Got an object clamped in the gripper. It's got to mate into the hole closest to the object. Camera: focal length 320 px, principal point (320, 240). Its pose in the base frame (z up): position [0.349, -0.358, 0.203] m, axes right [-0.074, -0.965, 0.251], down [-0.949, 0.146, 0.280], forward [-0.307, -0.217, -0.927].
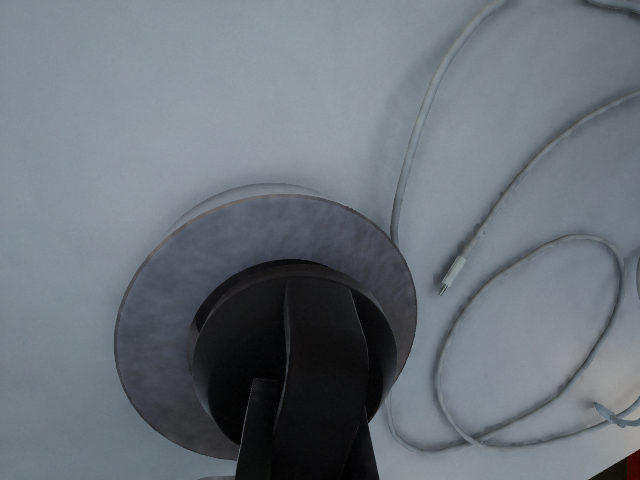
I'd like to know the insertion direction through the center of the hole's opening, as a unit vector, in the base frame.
[0.00, 0.00, -1.00]
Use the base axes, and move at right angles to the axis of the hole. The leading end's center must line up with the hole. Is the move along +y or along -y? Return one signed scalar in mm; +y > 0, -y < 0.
5
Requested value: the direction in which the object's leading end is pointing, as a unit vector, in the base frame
[-0.01, -0.16, -0.99]
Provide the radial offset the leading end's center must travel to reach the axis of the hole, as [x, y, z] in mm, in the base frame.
[-0.7, 4.6, 0.0]
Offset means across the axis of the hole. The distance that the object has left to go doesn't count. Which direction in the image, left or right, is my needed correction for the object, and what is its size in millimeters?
Left, 5 mm
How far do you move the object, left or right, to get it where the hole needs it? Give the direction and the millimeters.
5 mm left
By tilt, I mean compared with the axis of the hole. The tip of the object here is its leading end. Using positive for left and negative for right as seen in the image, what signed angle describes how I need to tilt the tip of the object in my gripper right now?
9°
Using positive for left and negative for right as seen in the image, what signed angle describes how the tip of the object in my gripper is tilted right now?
-9°
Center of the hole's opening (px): (283, 343)
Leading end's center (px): (297, 349)
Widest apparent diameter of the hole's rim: 187 px
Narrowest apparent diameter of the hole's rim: 152 px
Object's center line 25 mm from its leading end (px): (298, 395)
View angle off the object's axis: 36 deg
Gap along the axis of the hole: 7 mm
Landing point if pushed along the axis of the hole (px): (293, 339)
